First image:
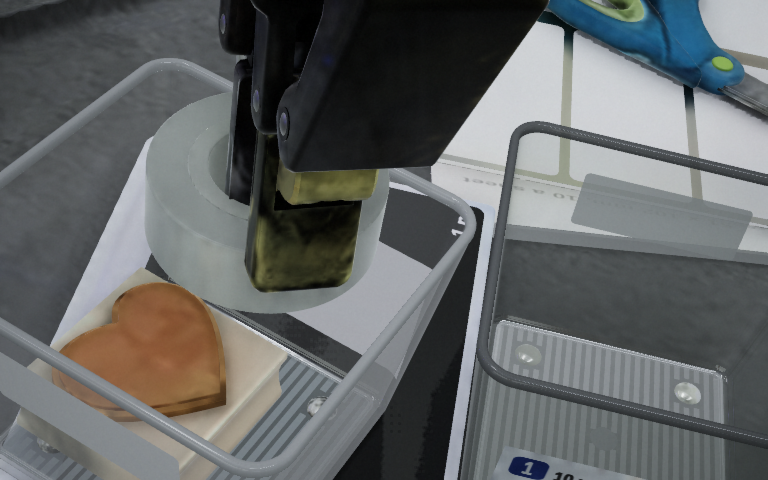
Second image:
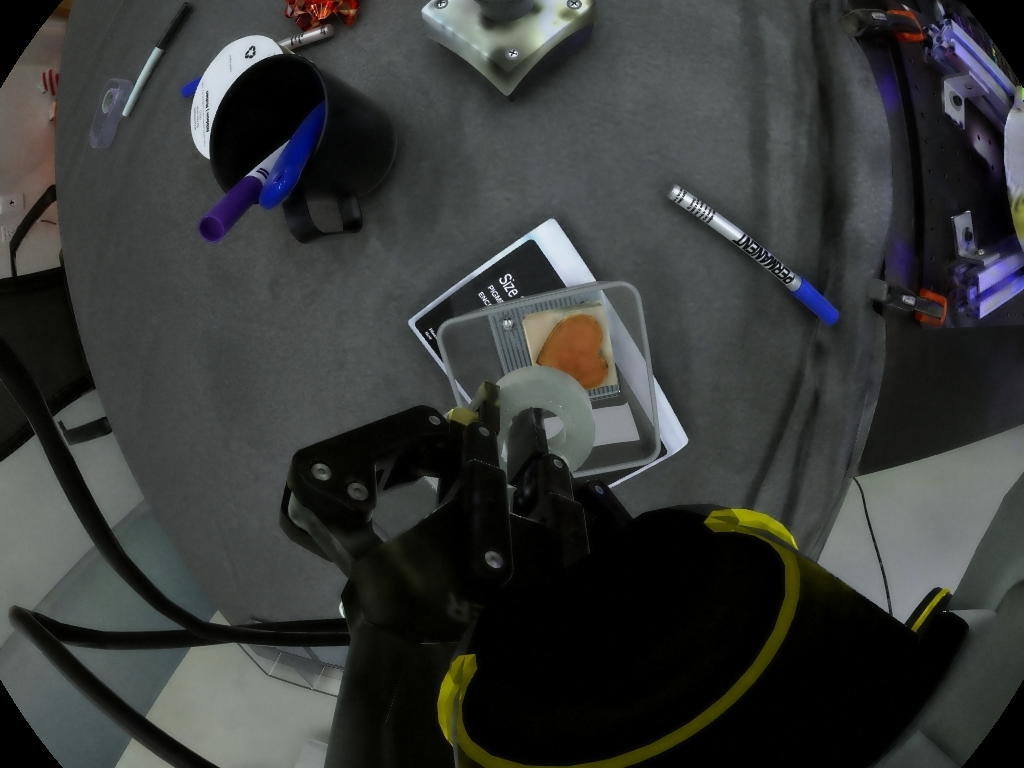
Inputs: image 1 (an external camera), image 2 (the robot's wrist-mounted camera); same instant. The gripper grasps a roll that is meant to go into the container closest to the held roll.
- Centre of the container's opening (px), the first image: [208, 232]
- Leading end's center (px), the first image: [262, 226]
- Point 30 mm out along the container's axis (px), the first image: [216, 134]
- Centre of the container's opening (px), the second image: [554, 397]
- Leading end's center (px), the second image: [538, 416]
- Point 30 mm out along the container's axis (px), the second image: [554, 426]
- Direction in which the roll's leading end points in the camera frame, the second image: [0.10, -0.37, 0.92]
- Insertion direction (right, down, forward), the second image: [0.10, -0.38, 0.92]
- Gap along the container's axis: 2.7 mm
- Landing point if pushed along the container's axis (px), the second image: [538, 414]
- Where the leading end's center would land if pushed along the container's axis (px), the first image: [261, 234]
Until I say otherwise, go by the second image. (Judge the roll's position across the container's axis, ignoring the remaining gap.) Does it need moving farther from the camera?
No.
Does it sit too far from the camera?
Yes.
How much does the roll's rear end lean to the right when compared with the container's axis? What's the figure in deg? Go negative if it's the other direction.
0.0
